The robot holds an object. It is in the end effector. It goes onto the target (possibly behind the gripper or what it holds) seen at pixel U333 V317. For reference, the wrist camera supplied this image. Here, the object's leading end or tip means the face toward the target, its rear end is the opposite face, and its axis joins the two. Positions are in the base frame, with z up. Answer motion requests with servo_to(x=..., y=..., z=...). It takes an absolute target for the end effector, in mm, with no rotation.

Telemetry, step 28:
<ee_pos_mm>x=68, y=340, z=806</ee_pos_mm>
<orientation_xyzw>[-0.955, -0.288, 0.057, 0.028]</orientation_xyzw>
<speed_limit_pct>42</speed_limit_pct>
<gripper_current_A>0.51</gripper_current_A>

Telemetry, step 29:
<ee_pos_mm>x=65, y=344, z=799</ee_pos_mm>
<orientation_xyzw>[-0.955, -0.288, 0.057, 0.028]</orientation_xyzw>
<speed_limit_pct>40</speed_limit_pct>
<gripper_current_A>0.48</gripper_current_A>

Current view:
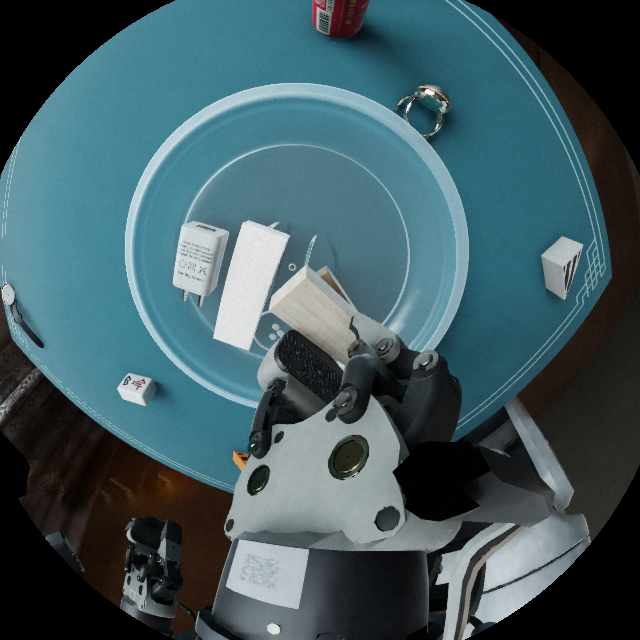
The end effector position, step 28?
x=68, y=340, z=806
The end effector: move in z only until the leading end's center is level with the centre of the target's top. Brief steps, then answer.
Now at x=65, y=344, z=799
Move by x=0, y=0, z=-8
x: 65 + 0 = 65
y: 344 + 0 = 344
z: 799 - 8 = 791
So: servo_to(x=65, y=344, z=791)
